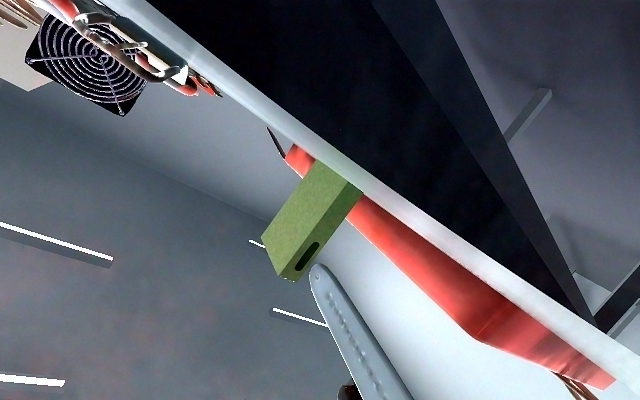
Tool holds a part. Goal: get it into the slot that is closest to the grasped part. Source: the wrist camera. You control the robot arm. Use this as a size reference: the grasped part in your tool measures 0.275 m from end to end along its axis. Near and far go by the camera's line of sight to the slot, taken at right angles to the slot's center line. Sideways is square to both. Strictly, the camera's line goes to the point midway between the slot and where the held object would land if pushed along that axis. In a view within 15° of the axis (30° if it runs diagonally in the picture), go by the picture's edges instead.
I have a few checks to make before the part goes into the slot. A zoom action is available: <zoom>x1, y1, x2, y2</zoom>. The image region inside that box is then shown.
<zoom>250, 220, 390, 360</zoom>
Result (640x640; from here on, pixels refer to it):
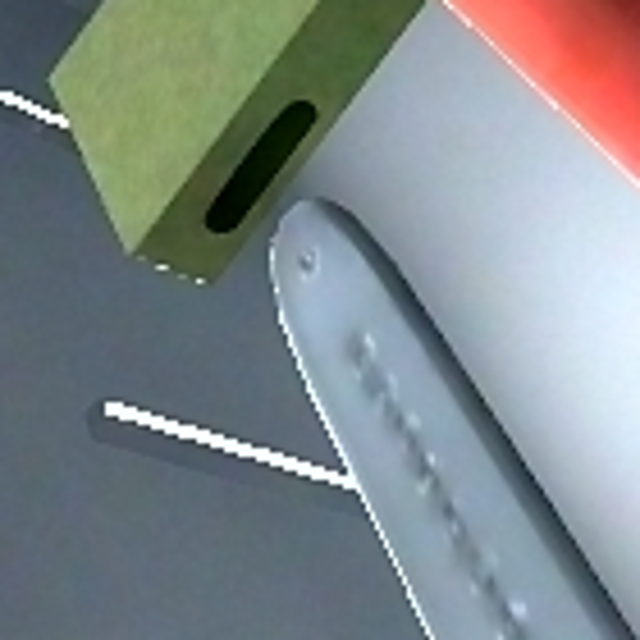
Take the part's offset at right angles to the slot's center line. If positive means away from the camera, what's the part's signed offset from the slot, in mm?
+4.1 mm
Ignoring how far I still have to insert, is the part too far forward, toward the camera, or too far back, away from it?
It's too far back.
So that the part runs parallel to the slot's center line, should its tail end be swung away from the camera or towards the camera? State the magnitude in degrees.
Away, 3 deg
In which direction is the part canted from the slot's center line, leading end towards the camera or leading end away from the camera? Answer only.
Away
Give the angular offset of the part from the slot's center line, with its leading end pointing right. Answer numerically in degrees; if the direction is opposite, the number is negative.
2
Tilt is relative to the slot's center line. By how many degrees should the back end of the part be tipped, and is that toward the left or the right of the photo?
2°, toward the right.
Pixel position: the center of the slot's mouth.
(259, 167)
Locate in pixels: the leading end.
(289, 219)
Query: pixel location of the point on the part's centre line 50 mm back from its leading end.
(434, 476)
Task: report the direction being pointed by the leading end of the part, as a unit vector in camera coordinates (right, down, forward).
[-0.34, -0.37, 0.86]
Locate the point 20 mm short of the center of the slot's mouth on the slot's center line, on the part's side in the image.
(312, 249)
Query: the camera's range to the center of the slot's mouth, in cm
20.0 cm
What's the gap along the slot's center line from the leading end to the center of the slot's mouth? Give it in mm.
8.4 mm
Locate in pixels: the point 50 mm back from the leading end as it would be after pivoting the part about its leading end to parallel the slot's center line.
(456, 480)
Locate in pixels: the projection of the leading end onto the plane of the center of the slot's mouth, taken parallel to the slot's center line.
(268, 186)
